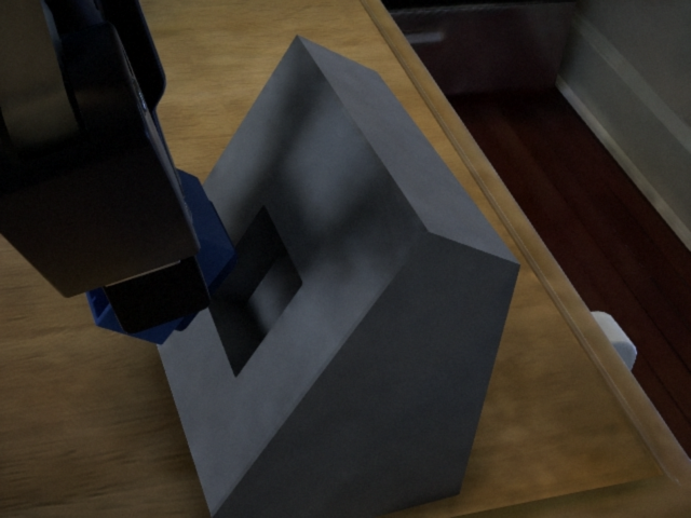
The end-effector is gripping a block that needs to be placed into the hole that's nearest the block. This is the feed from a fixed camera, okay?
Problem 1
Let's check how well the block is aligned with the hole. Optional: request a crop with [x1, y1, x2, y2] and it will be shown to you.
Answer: [70, 140, 370, 440]
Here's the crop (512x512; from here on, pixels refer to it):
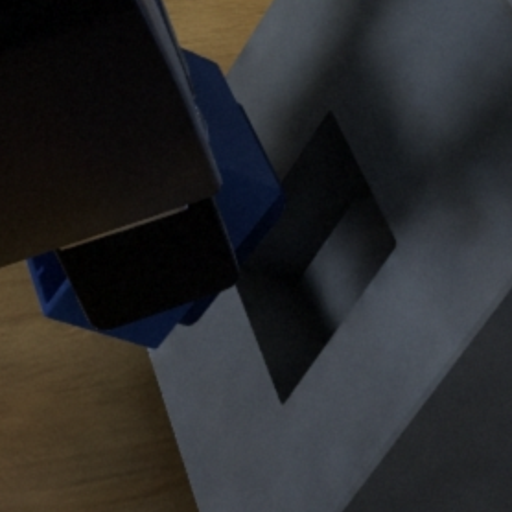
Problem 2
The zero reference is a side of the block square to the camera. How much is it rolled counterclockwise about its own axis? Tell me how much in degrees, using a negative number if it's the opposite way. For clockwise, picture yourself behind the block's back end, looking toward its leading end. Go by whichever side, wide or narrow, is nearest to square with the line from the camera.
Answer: -29.4
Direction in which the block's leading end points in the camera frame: [0.70, 0.29, 0.65]
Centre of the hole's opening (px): (306, 254)
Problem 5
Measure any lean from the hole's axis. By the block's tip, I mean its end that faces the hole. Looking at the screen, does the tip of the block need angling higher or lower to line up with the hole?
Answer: Higher
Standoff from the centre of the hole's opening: 14.7 mm
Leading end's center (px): (213, 213)
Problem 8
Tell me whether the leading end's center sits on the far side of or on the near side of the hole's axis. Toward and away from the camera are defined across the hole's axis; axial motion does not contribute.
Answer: Far side
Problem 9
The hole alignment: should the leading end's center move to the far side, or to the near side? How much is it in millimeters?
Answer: Near side, 4.4 mm
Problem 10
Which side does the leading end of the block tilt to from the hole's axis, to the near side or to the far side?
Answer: Far side
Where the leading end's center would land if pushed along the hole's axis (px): (296, 236)
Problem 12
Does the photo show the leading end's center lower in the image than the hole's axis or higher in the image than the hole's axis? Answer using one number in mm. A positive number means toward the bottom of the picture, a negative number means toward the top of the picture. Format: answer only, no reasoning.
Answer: -2.3
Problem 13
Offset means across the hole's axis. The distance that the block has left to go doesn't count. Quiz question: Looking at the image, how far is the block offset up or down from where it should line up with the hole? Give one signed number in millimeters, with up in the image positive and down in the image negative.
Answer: +2.3 mm
